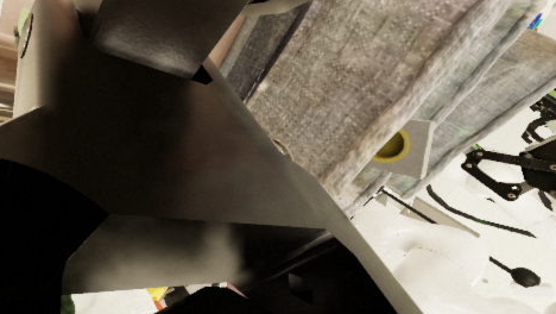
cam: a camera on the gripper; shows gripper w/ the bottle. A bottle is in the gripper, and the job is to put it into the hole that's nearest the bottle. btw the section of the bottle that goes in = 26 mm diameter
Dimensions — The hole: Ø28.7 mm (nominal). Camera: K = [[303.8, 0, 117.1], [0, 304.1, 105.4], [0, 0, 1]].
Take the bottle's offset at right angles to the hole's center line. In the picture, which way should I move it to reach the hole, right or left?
left
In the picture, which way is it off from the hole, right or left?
right
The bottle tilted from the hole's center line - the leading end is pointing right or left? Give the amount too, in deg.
Unclear from this view: somewhere between 11° left and 17° right. A closer look or another angle would help.
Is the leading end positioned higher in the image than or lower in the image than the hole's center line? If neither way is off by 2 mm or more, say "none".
higher
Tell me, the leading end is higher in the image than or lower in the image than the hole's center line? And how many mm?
7.2 mm higher
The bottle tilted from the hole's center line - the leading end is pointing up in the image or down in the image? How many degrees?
Hard to tell from this view: probably between 0° and 29° down. A closer look or another angle would help.
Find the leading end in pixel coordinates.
[268, 164]
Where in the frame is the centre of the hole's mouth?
[381, 141]
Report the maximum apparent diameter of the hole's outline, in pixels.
44
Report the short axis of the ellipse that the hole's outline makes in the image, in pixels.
34
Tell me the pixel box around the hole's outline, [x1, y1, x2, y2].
[360, 124, 404, 158]
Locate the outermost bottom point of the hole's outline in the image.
[380, 158]
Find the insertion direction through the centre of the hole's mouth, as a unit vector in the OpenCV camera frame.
[0.81, -0.03, 0.58]
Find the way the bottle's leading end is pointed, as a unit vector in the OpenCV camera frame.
[0.81, 0.16, 0.56]
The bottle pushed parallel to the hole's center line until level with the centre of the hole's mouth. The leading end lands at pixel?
[383, 133]
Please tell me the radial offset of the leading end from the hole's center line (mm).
7.3
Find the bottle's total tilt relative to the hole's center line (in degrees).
11
